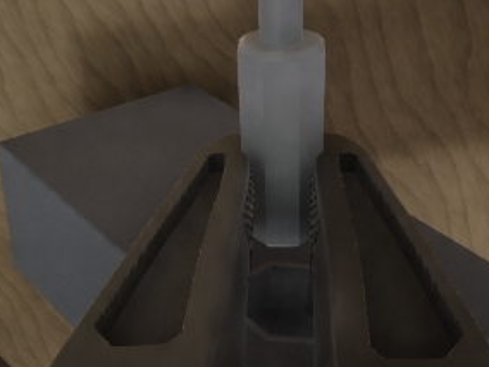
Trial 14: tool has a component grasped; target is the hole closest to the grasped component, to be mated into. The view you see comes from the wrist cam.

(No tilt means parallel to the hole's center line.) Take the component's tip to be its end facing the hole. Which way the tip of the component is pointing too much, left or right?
It points too much to the right.
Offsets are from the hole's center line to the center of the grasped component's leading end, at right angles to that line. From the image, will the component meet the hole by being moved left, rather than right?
No
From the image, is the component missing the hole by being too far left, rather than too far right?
Yes
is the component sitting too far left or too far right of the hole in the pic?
too far left
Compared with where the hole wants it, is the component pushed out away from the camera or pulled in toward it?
Pushed out
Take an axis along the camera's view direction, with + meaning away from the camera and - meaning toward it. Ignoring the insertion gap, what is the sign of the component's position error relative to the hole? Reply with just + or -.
+
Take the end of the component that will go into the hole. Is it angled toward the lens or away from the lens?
Toward the lens
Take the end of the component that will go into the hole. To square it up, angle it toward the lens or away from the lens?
Away from the lens
